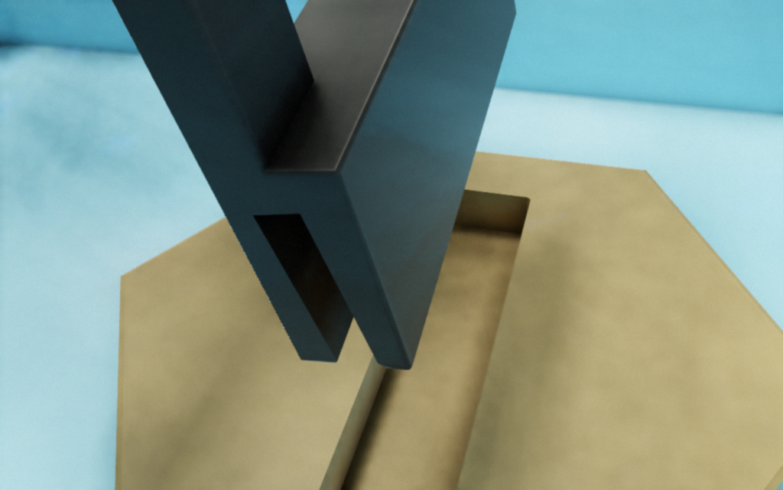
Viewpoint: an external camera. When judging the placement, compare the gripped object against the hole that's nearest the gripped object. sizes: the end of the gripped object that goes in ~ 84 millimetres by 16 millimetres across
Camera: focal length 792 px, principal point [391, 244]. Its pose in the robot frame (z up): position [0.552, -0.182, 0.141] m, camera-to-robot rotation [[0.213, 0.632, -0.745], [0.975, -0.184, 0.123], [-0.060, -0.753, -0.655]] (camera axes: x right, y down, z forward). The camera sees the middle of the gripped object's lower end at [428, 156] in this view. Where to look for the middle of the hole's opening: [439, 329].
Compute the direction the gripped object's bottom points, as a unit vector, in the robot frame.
[-0.03, 0.18, -0.98]
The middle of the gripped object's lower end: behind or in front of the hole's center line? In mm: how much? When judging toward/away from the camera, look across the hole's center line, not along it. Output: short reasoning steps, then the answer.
Bottom at [428, 156], hole at [439, 329]
Gap along the axis ≈ 39.3 mm
Pushed straight in, it lands at [434, 321]
Its miss has a component of 7.5 px away from the viewer
Scale that way ≈ 3.76 px/mm
Offset = 7.5 / 3.76 = 2.0 mm
=> Behind, 2.0 mm
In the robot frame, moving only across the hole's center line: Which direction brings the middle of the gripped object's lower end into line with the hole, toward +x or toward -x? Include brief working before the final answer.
Move to the right ≈ 1.1 mm, along [0.23, 0.97, 0.00]
Move away from the viewer ≈ -2.0 mm, along [-0.97, 0.23, 0.00]
x: 1.1 × 0.23 + -2.0 × -0.97 = 2.2 mm
=> +x
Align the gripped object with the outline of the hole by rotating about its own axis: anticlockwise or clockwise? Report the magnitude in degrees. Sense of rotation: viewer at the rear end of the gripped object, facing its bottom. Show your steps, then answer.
Across its bottom, its midline runs from [382, 156] to [475, 156]
Matched to the hole, that would run from [382, 156] to [475, 156]
So it's rolled about 0°
=> 0 deg
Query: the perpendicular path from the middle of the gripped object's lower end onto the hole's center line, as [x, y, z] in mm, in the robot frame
[2.2, 0.6, 0.0]
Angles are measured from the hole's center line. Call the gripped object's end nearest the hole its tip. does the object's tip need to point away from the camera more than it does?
no
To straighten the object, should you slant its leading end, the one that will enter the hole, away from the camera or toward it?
toward
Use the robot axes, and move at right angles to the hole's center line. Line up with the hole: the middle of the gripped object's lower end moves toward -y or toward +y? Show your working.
Move to the right ≈ 1.1 mm, along [0.23, 0.97, 0.00]
Move away from the viewer ≈ -2.0 mm, along [-0.97, 0.23, 0.00]
y: 1.1 × 0.97 + -2.0 × 0.23 = 0.6 mm
=> +y
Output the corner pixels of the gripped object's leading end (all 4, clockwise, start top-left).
[438, 19], [517, 14], [412, 373], [298, 362]
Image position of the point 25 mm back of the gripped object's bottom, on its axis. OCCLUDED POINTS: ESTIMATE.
[393, 22]
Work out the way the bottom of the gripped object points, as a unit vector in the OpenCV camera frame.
[0.23, 0.69, 0.69]
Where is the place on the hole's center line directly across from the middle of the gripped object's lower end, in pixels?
[435, 163]
